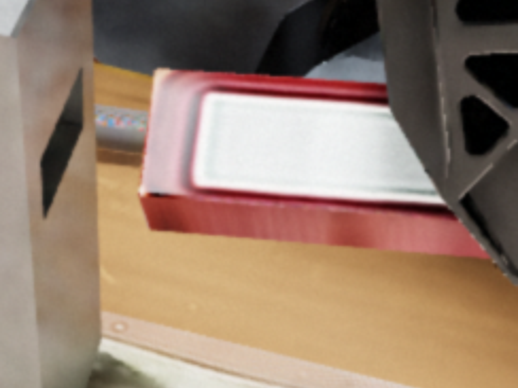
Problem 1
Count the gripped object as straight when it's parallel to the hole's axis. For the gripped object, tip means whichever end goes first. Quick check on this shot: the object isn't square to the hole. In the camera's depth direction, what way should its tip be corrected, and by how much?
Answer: Toward the camera, 4°
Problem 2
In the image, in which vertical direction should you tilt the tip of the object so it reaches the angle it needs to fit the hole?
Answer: Up
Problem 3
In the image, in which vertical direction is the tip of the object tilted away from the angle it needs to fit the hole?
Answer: Down
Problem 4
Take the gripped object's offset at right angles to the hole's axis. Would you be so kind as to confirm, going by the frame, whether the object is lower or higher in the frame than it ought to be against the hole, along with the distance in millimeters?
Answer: Higher, 1 mm
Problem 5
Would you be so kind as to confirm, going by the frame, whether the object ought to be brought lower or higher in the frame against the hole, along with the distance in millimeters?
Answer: Lower, 1 mm
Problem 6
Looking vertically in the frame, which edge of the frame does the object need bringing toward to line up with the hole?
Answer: The bottom edge
